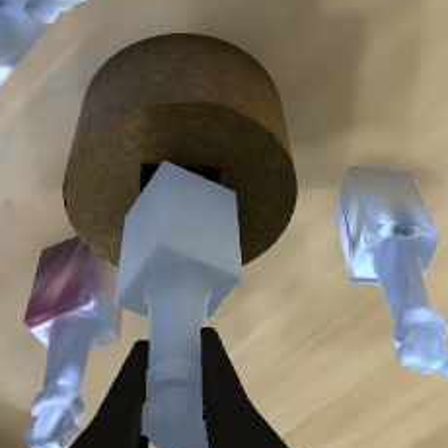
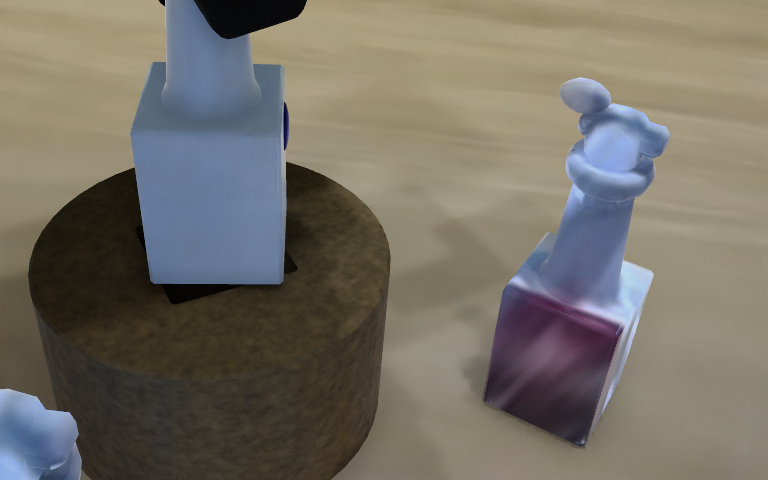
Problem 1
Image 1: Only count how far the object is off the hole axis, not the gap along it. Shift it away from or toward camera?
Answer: Toward
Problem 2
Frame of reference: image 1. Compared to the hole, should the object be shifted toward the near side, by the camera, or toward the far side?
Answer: Toward the near side, 1.5 mm.
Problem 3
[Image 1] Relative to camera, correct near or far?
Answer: Near
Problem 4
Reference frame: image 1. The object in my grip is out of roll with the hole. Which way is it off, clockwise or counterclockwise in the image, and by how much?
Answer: Clockwise, by 25°.
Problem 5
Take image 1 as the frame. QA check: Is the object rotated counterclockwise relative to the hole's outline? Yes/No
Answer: No
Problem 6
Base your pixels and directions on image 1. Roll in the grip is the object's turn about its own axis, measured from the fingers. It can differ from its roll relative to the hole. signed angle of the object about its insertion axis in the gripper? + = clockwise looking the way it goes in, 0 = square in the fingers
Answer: +30°
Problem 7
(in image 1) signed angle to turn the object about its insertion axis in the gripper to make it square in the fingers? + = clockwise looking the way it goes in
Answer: -30°
